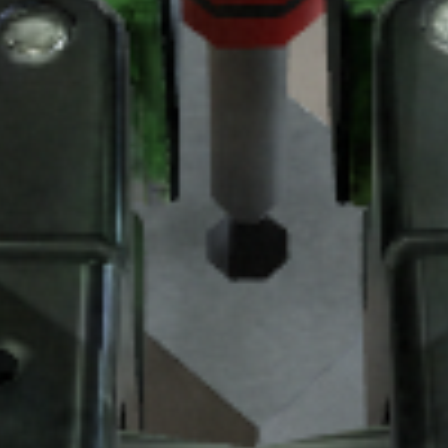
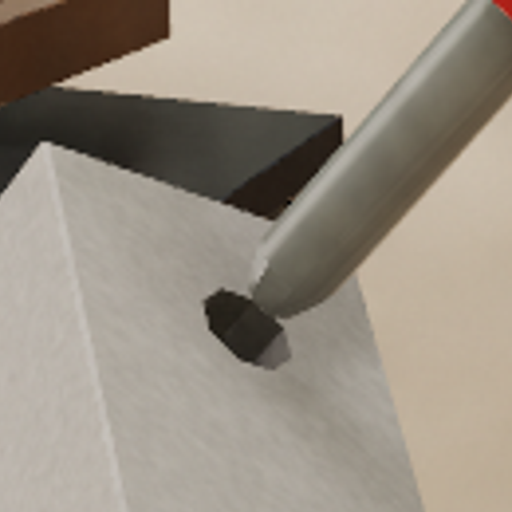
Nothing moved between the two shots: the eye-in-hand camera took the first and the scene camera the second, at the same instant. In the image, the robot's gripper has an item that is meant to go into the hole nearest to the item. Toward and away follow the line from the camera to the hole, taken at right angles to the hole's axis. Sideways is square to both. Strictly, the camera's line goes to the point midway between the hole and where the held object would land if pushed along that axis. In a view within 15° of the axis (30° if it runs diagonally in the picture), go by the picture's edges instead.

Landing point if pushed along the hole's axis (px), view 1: [246, 229]
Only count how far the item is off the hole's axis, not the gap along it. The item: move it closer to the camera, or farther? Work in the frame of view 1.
Closer
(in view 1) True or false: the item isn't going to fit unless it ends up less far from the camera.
True
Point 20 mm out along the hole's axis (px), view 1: [252, 160]
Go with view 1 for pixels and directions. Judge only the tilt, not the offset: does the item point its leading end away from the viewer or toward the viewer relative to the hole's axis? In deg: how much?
2° toward
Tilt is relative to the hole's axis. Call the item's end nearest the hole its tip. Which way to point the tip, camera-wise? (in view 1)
Away from the camera.
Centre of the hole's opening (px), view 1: [247, 245]
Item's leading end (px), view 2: [269, 299]
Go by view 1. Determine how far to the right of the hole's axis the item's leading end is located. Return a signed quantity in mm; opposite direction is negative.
-0.3
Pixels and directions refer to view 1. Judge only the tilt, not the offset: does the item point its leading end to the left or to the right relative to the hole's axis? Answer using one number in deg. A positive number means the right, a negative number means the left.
1
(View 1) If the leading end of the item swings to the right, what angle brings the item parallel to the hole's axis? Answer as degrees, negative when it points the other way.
-1
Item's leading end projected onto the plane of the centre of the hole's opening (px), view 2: [237, 338]
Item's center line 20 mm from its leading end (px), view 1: [247, 110]
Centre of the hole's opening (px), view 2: [247, 329]
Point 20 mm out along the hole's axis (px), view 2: [371, 182]
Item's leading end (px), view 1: [247, 207]
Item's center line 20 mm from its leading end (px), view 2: [396, 155]
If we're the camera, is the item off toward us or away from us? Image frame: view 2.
toward us
